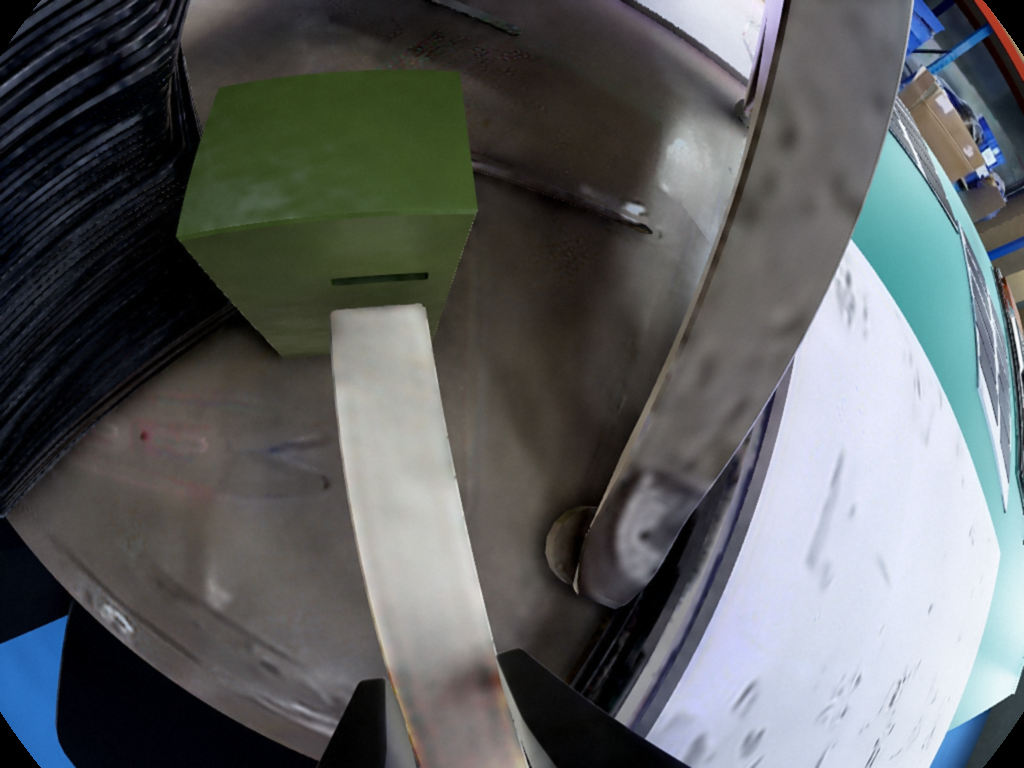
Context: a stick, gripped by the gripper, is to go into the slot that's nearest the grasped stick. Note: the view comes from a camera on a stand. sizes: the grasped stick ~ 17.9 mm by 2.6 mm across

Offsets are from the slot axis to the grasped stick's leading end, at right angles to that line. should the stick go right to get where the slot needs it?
yes
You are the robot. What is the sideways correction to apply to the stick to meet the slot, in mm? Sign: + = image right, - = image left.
+1 mm
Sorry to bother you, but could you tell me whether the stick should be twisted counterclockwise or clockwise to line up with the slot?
Counterclockwise
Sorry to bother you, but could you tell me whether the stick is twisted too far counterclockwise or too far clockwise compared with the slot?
Clockwise
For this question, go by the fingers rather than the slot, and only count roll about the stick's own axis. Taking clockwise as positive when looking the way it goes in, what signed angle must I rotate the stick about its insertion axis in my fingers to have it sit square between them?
-8°
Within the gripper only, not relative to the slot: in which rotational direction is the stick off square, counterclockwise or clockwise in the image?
Clockwise
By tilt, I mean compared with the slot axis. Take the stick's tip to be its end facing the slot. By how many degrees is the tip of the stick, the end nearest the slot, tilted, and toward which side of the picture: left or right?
2° to the left
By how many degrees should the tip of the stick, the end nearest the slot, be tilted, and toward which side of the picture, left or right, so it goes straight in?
2° to the right
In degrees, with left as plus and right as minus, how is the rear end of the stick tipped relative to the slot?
-2°
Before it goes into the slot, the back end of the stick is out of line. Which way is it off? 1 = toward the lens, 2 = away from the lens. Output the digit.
1
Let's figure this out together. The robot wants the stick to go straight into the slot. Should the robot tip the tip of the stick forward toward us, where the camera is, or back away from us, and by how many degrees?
Forward toward us, 8 degrees.
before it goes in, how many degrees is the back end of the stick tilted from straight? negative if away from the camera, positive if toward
+8°
